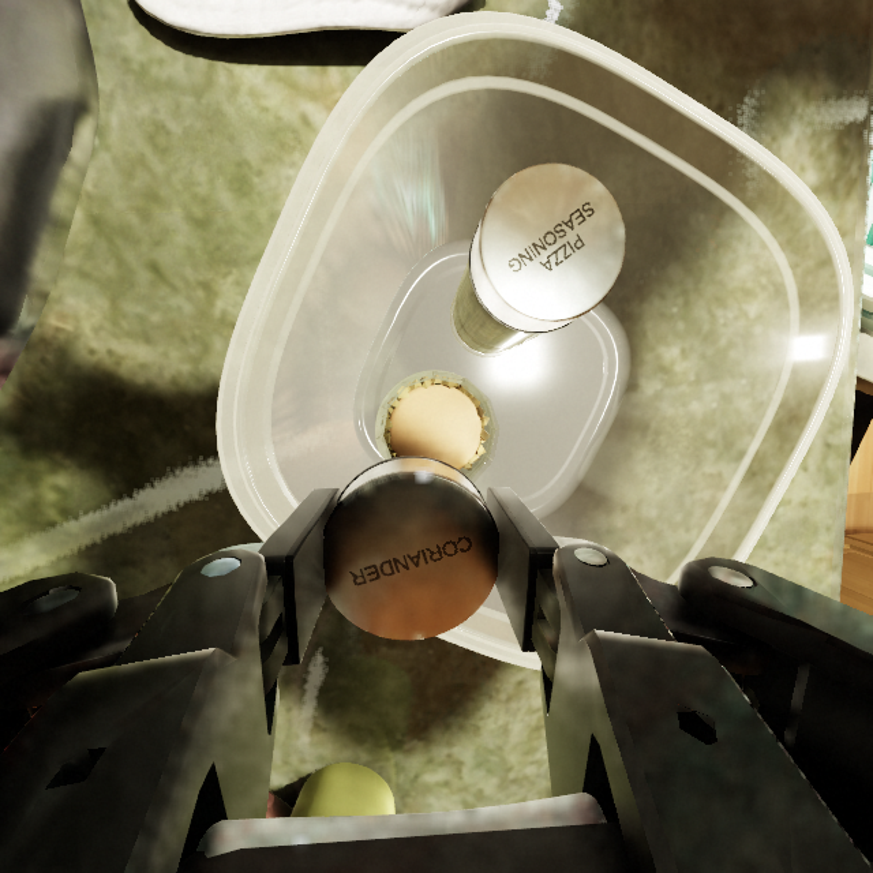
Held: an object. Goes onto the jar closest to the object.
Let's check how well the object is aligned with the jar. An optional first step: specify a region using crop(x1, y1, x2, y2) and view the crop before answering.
crop(150, 160, 690, 700)
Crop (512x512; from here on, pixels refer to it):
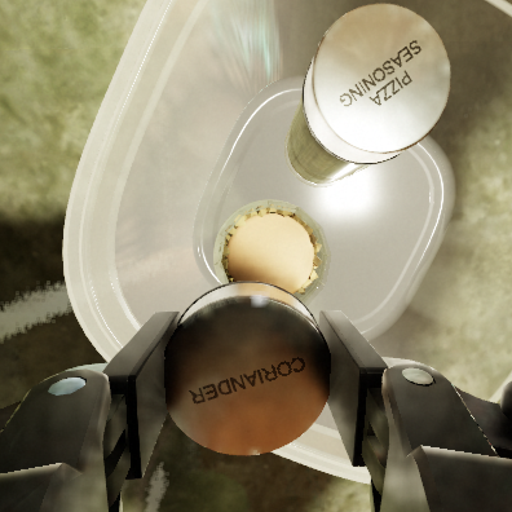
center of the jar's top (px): (273, 260)
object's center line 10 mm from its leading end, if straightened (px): (247, 368)

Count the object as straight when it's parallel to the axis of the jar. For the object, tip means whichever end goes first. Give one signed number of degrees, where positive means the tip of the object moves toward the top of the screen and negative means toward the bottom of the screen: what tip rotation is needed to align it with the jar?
-3.0

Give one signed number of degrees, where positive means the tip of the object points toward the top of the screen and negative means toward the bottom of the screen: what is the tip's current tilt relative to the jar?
3.0
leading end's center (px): (247, 354)
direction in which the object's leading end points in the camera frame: [-0.07, -0.15, 0.99]

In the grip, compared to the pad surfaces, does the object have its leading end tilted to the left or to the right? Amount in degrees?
0.4 degrees right
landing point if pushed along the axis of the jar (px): (248, 342)

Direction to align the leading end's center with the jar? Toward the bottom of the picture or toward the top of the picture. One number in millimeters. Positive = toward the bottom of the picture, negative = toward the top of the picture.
-27

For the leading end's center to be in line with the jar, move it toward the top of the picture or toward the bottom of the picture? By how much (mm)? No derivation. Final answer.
27 mm up
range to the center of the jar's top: 10.1 cm
